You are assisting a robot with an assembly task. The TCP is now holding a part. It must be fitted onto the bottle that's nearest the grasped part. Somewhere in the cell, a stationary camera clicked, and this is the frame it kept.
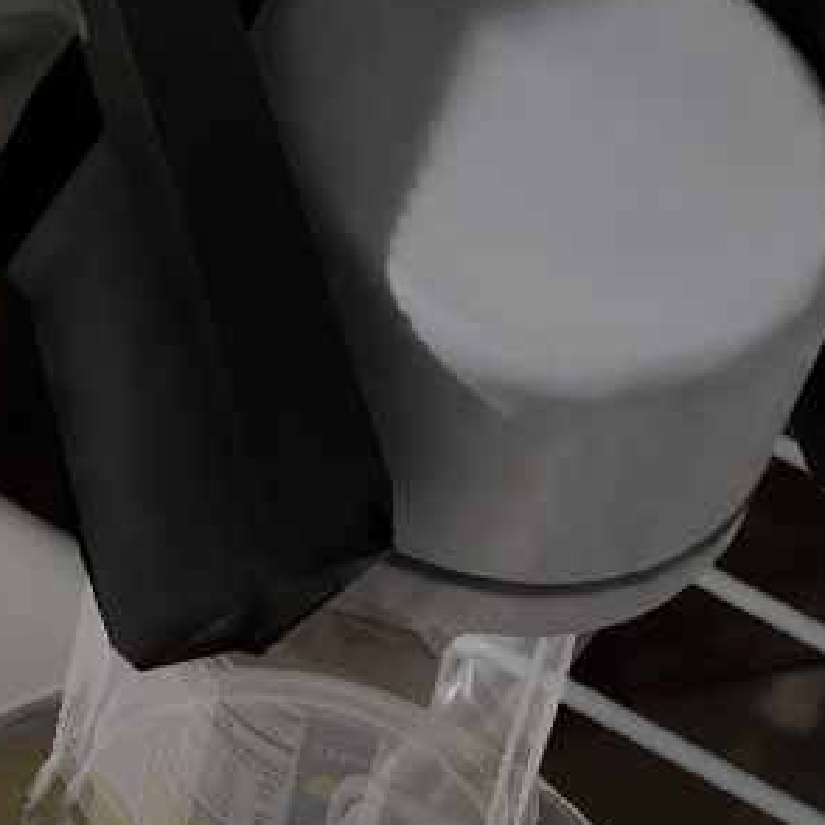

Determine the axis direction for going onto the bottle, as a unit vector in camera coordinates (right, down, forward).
[-0.18, 0.73, 0.66]
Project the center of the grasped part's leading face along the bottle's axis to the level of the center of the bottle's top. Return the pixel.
(426,505)
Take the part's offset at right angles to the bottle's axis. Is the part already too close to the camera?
No
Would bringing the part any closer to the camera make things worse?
No
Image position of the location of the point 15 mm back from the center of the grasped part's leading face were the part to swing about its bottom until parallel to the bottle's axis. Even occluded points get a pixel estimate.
(516,158)
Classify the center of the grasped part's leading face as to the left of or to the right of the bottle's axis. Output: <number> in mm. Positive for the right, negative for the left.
3.4
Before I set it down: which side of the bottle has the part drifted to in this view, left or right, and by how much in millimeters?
Right, 3.4 millimeters
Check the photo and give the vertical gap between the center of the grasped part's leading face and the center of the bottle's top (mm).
9.9 mm
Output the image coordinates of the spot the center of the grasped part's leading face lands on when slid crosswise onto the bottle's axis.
(381,413)
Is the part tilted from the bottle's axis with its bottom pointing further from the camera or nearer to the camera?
further
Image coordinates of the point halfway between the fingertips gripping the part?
(635,529)
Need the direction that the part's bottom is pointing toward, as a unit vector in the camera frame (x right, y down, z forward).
[-0.26, 0.63, 0.73]
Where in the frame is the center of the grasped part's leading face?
(460,374)
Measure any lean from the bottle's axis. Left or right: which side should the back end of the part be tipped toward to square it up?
Left
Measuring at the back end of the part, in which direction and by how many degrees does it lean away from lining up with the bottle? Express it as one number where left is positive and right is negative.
-5.7°
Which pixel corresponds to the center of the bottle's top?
(349,545)
